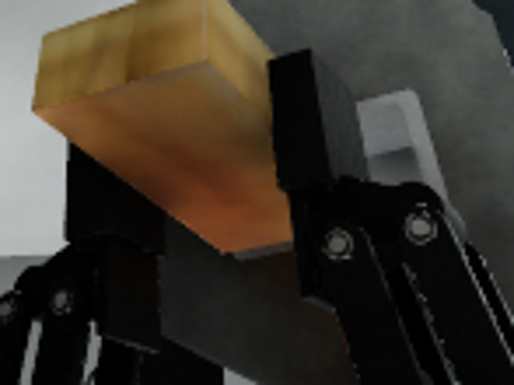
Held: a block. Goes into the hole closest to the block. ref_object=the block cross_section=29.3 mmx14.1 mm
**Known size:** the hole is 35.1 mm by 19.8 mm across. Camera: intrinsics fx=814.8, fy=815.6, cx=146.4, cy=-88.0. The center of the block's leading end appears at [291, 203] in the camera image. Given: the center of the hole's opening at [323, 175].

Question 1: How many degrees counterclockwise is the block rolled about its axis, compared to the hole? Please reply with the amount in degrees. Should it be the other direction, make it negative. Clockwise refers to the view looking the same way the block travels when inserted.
-2

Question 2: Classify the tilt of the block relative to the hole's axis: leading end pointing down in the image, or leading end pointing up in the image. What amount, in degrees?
Down, 9°

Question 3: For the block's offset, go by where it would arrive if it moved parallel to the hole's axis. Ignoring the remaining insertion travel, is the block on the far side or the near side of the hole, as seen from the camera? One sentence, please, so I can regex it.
It is on the far side.

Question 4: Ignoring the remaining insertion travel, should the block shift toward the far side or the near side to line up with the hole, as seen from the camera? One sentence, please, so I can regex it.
It should shift toward the near side.

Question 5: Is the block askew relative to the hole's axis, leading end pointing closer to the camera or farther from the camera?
Closer

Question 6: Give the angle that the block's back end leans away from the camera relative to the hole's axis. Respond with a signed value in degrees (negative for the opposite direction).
12
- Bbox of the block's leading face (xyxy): [220, 150, 373, 255]
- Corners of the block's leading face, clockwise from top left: [220, 183], [361, 150], [373, 226], [222, 255]
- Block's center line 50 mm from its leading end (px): [150, 74]
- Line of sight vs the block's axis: 32°
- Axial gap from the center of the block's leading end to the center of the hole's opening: 3.4 mm
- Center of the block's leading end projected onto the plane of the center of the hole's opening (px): [297, 206]
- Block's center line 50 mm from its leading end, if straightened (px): [174, 150]
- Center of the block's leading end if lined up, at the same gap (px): [318, 172]
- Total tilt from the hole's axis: 15°
